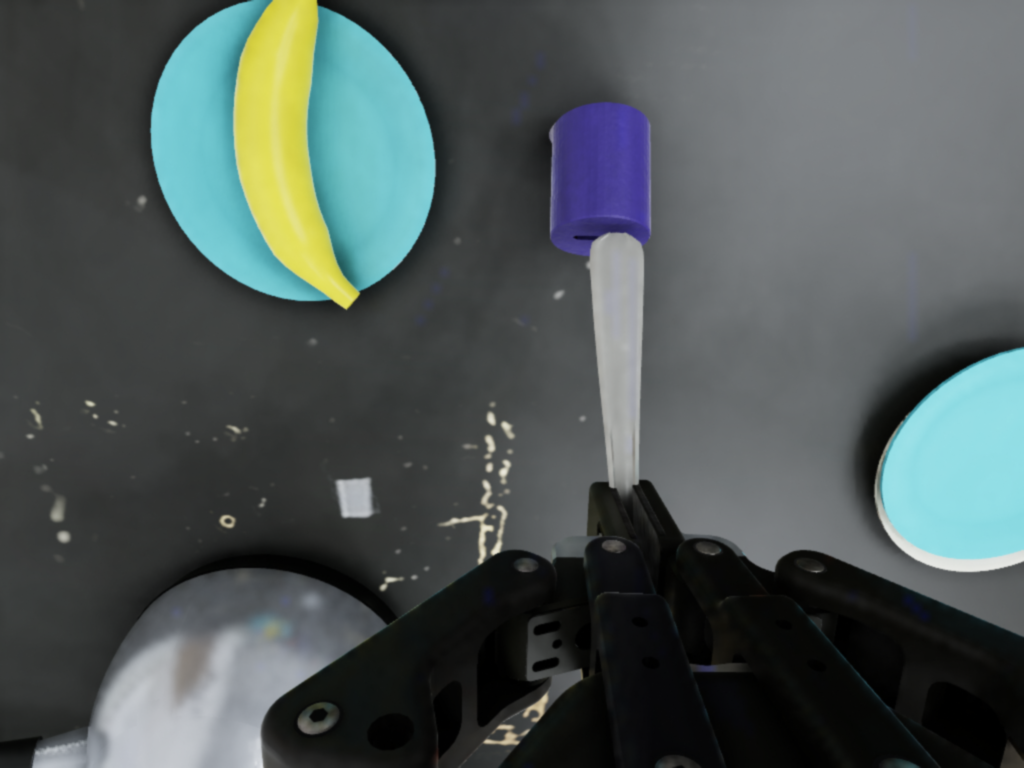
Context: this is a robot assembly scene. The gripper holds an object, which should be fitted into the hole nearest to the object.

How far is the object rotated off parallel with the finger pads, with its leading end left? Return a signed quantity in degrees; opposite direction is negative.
0.2
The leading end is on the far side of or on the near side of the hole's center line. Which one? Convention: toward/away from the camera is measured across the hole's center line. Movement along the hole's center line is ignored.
Near side
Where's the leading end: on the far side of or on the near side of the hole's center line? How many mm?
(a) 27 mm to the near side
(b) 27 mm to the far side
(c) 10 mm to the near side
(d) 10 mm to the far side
c
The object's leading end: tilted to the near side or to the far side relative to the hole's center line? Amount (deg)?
1.4 deg to the far side
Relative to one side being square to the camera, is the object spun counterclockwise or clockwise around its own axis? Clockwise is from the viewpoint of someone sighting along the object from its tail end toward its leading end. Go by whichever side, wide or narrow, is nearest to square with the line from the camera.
Clockwise
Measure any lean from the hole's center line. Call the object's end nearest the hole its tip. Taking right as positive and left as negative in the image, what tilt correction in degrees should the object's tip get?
1.6°
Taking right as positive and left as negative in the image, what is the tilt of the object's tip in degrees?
-1.6°
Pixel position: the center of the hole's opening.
[599, 238]
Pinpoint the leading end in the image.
[616, 233]
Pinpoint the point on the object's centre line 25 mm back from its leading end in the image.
[618, 314]
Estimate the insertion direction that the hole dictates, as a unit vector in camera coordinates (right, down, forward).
[0.03, -0.99, 0.16]
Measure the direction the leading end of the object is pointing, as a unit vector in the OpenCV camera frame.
[0.01, -0.98, 0.19]
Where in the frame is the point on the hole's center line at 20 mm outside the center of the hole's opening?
[598, 299]
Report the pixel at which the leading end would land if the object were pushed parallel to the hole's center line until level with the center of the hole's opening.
[616, 224]
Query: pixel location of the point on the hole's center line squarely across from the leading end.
[599, 246]
